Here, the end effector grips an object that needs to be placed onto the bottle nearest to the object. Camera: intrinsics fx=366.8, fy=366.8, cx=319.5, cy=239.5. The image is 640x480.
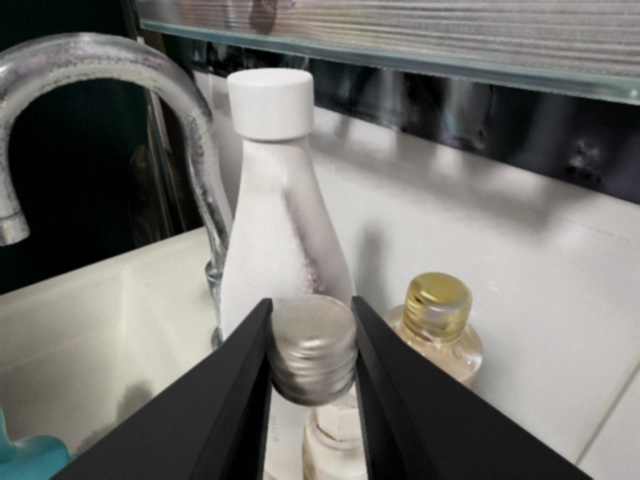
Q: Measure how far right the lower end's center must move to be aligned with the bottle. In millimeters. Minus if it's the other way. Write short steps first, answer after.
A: Lower end at [312, 368], bottle at [344, 387]
Gap along the axis ≈ 18.7 mm
Pushed straight on, it lands at [313, 404]
Its miss has a component of 30.8 px left
Scale that way ≈ 2.97 px/mm
Offset = 30.8 / 2.97 = 10.4 mm
Answer: 10.4
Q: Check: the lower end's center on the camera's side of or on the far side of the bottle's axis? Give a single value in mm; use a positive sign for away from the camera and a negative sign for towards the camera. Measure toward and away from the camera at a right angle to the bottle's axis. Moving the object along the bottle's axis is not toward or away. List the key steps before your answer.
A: Lower end at [312, 368], bottle at [344, 387]
Gap along the axis ≈ 18.7 mm
Pushed straight on, it lands at [313, 404]
Its miss has a component of 18.7 px towards the camera
Scale that way ≈ 2.68 px/mm
Offset = 18.7 / 2.68 = 7.0 mm
Answer: -7.0
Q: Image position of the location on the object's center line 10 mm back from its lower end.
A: [312, 344]
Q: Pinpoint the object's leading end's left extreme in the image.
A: [269, 366]
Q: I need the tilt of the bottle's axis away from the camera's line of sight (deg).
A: 35
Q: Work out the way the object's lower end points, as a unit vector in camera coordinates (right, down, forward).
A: [-0.02, 0.85, 0.53]
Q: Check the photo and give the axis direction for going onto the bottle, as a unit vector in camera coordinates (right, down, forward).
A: [0.00, 0.84, 0.55]
